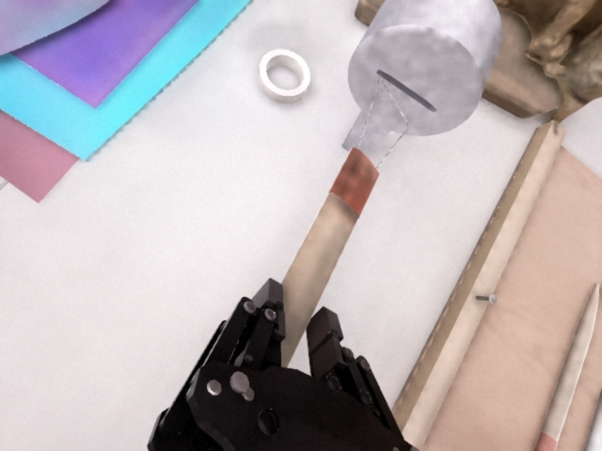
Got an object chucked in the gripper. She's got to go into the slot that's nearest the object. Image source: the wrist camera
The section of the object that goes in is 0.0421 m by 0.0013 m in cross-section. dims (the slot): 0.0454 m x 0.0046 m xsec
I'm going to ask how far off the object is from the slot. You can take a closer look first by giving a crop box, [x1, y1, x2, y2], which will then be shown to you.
[200, 0, 540, 340]
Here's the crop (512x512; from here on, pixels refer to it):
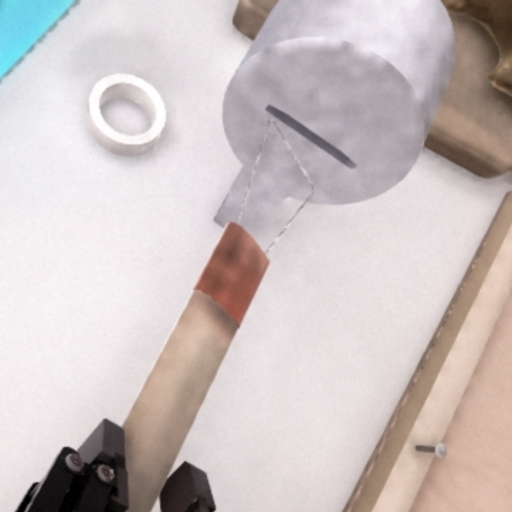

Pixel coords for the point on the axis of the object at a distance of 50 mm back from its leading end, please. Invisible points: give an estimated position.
(248, 246)

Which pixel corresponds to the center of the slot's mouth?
(312, 137)

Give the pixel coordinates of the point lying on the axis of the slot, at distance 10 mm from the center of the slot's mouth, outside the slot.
(303, 154)

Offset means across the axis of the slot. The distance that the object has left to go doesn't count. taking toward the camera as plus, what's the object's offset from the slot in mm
-9.5 mm

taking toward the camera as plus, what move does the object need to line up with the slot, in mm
+9.5 mm

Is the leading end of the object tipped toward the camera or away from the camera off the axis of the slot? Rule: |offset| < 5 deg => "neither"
neither

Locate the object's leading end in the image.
(295, 154)

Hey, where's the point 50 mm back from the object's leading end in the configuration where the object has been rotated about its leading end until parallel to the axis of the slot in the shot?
(248, 246)

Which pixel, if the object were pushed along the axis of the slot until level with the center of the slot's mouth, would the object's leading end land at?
(297, 149)

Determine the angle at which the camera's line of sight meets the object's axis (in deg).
48 deg

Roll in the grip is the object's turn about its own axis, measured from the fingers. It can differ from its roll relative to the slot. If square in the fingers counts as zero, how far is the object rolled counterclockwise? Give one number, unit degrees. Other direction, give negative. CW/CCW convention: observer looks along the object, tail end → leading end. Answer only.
-18

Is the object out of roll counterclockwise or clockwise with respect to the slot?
Clockwise

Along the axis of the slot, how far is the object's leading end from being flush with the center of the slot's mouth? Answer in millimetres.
2.7 mm

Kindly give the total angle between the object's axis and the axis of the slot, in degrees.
1 deg
